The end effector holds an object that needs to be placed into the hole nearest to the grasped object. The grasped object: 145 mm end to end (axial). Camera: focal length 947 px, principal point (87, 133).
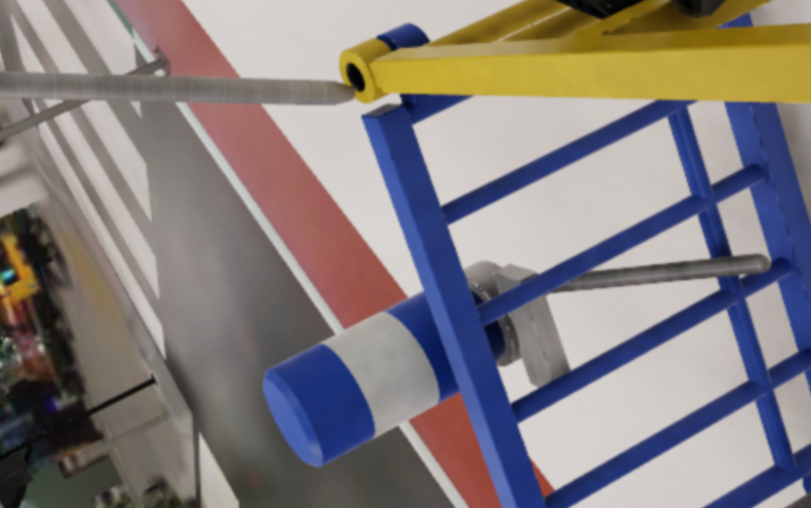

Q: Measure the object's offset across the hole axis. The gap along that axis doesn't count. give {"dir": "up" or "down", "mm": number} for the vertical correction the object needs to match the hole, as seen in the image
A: {"dir": "up", "mm": 3.1}
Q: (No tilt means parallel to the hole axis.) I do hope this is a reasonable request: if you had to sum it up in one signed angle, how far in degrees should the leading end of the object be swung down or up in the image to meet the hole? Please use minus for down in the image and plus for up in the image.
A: +24°
